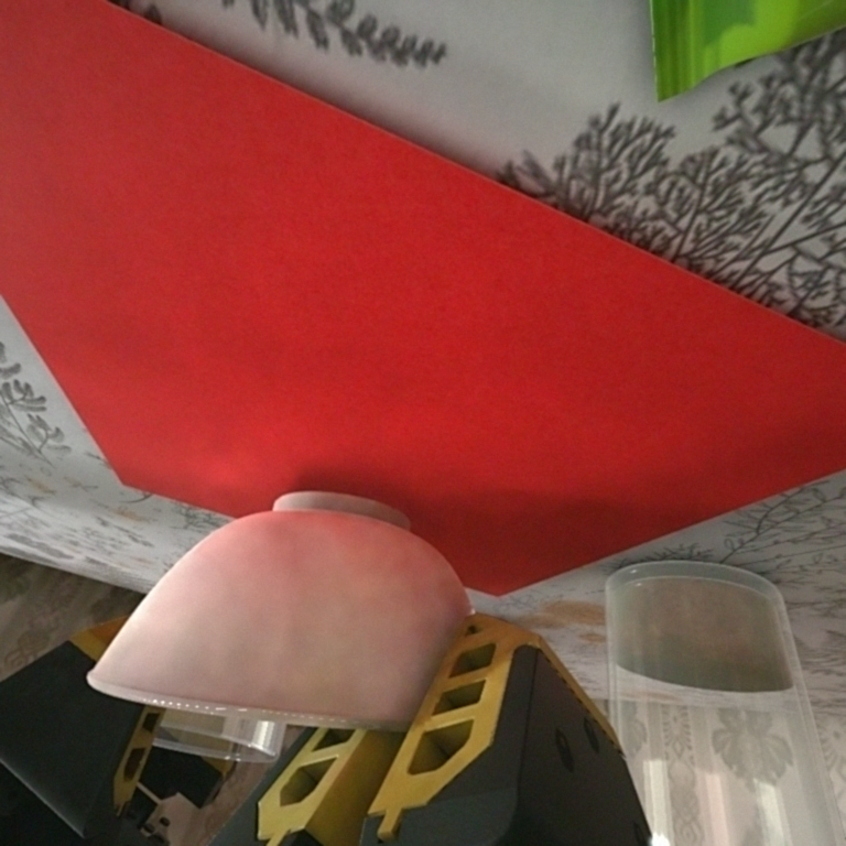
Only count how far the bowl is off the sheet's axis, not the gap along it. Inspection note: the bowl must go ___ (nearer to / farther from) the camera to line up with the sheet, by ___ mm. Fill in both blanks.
Nearer to, 30.7 mm
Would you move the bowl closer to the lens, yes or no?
Yes
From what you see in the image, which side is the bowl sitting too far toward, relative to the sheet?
The left
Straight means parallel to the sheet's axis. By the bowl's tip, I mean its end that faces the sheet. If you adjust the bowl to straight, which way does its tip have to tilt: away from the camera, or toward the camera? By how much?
Away from the camera, 5 degrees
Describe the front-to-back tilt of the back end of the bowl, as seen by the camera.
Leaning away from the camera
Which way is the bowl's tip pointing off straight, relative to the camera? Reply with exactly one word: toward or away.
toward
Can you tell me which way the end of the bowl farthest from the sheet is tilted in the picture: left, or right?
Right
